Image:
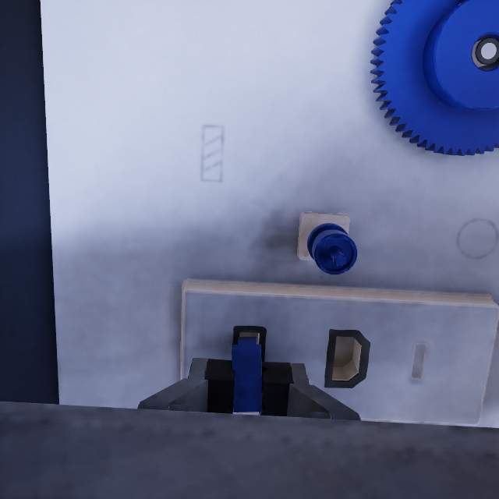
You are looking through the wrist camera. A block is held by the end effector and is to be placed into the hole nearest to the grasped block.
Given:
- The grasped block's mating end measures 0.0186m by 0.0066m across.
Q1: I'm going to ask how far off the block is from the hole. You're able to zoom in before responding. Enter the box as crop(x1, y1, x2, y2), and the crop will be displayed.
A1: crop(190, 280, 300, 390)
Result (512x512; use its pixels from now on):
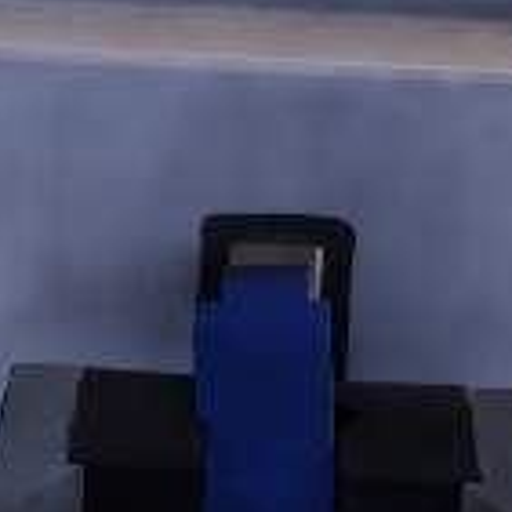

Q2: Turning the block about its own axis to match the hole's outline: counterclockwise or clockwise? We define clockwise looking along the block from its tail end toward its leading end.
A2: Clockwise

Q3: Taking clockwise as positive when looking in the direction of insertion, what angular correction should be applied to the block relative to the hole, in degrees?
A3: 5°

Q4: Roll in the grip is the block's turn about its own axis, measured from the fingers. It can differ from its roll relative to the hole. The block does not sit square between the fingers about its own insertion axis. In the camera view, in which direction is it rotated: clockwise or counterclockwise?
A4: Counterclockwise

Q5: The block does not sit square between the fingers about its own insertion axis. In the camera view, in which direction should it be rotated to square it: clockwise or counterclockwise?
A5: Clockwise

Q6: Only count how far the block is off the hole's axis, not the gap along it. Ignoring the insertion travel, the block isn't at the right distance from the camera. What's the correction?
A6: Move it farther from the camera.

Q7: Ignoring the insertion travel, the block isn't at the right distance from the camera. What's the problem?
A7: It's too close to the camera.

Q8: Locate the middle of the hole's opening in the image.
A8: (270, 355)

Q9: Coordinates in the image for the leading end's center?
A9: (268, 372)

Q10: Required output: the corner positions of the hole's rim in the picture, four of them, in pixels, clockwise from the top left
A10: (229, 241), (324, 245), (310, 467), (218, 463)

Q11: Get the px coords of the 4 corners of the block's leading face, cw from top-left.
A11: (222, 265), (307, 262), (313, 476), (230, 478)

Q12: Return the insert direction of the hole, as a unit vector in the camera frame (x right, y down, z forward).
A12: [0.00, -0.24, 0.97]

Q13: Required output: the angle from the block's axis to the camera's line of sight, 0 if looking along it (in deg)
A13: 27

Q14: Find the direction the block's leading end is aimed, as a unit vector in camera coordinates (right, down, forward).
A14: [0.00, -0.25, 0.97]

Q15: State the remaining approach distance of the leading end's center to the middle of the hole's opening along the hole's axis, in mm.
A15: 4 mm

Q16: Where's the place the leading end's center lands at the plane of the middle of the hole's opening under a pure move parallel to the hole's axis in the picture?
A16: (268, 347)

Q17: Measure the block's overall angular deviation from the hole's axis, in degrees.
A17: 1
